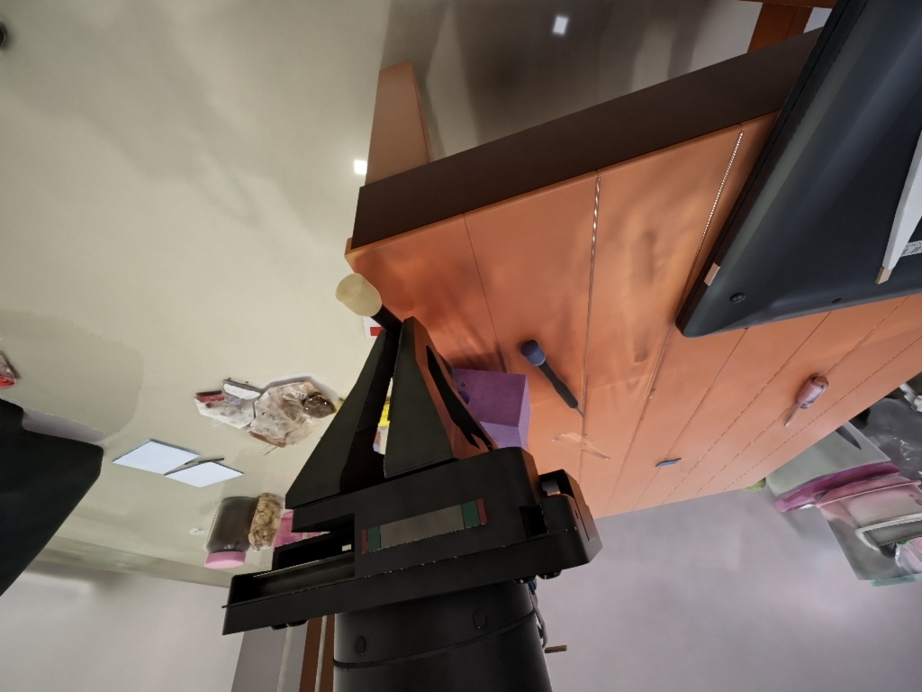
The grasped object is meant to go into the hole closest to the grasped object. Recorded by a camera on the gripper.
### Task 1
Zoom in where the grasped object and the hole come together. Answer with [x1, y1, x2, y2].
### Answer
[410, 330, 510, 430]
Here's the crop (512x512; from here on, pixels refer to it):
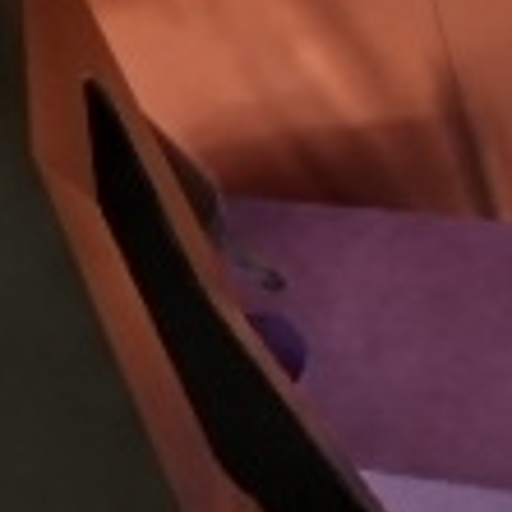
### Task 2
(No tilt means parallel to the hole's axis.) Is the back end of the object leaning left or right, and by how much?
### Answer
Left, 14°
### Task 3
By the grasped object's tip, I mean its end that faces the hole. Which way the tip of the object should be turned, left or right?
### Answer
It should be turned to the left.
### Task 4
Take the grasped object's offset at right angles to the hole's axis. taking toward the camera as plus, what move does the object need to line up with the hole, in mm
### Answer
+6.7 mm
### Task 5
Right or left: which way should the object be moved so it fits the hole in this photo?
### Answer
left
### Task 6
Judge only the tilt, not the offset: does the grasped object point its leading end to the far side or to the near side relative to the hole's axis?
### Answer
far side
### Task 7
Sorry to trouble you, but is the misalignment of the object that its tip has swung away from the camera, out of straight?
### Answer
Yes
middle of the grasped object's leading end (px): (283, 290)
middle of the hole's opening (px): (254, 359)
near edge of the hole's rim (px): (272, 402)
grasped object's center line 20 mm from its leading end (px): (216, 232)
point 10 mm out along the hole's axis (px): (236, 317)
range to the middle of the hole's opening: 21.0 cm
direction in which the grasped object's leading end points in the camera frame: [0.40, 0.43, 0.81]
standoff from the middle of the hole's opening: 1.4 mm
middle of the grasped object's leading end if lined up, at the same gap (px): (252, 353)
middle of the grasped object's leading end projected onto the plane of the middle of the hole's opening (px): (285, 296)
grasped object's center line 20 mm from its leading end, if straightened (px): (248, 200)
